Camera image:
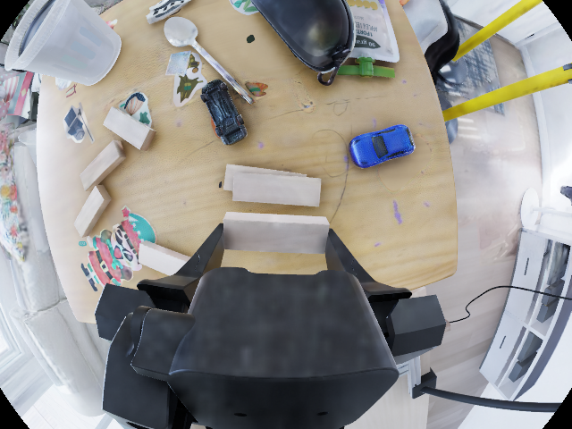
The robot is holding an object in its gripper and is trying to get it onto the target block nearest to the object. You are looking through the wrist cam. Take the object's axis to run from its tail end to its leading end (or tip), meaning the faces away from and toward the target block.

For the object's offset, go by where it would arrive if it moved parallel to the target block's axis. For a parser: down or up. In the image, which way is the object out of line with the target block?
down
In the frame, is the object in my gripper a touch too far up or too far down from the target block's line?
down
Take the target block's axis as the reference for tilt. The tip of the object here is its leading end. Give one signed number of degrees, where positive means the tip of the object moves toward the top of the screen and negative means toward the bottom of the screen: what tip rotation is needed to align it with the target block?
-15
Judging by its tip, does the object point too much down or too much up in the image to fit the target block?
up
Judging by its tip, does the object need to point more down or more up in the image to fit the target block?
down
